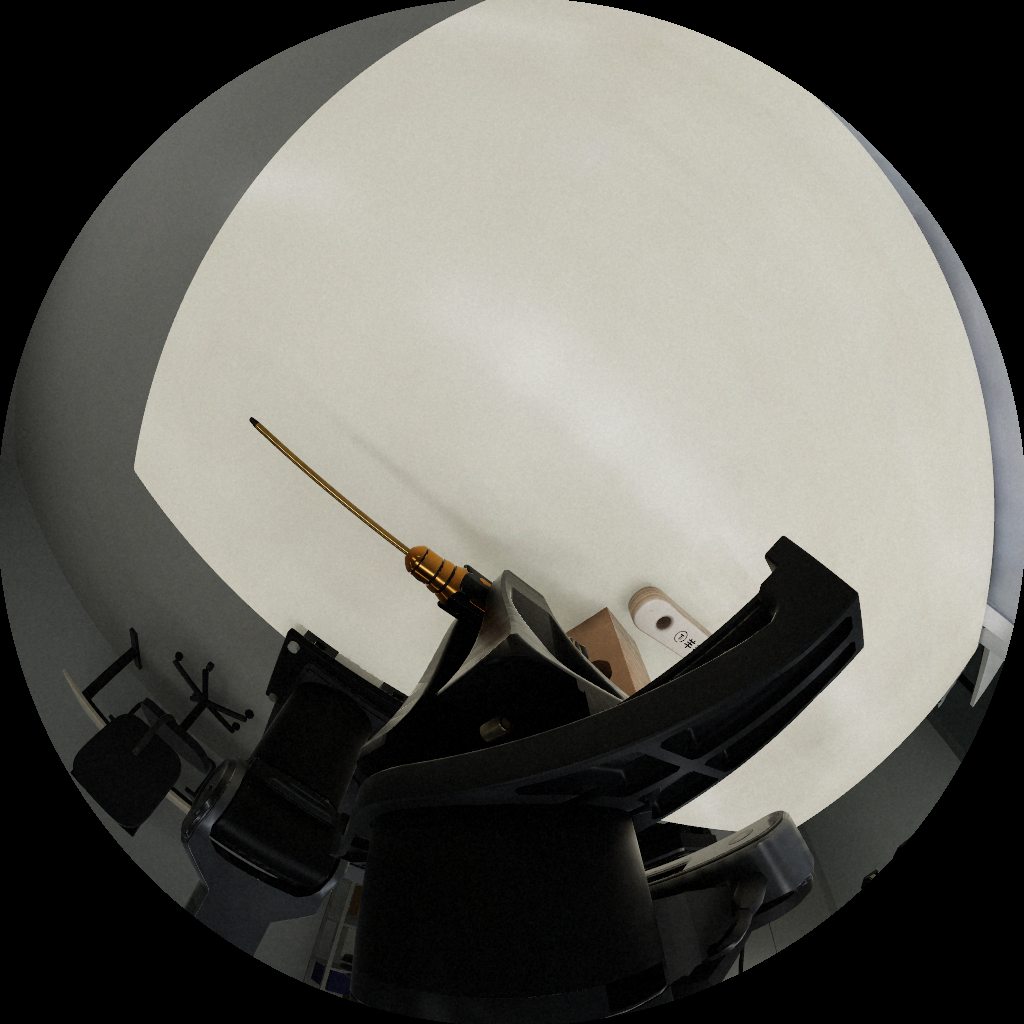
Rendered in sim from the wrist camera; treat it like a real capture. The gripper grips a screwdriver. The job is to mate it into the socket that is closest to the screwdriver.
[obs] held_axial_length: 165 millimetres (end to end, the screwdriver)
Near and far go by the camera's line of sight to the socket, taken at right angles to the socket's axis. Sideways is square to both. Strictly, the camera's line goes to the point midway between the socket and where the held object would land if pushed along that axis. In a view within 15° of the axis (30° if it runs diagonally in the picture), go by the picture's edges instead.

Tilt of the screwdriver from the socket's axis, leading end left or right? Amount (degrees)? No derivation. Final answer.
10° right
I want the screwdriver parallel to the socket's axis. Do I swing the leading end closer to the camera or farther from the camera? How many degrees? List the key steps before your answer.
If it were straight, the screwdriver would be seen about 53° from end-on
It's seen about 52° from end-on
Its rear end leans 53 - 52 = 1° closer to the camera, so its leading end points farther from the camera
Final answer: 1° closer
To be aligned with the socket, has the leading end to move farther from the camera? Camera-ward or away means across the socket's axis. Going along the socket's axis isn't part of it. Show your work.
Leading end at (572, 664), socket at (592, 678)
Gap along the axis ≈ 28.6 mm
Pushed straight in, it lands at (605, 696)
Its miss has a component of 21.7 px closer to the camera
Scale that way ≈ 1.3 px/mm
Offset = 21.7 / 1.3 = 16.7 mm
Final answer: Yes
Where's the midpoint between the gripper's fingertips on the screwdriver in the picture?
(499, 611)
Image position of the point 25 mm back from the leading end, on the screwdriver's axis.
(532, 639)
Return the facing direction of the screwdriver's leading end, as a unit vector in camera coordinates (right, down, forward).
[0.74, 0.62, 0.26]
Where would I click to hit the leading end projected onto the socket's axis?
(561, 647)
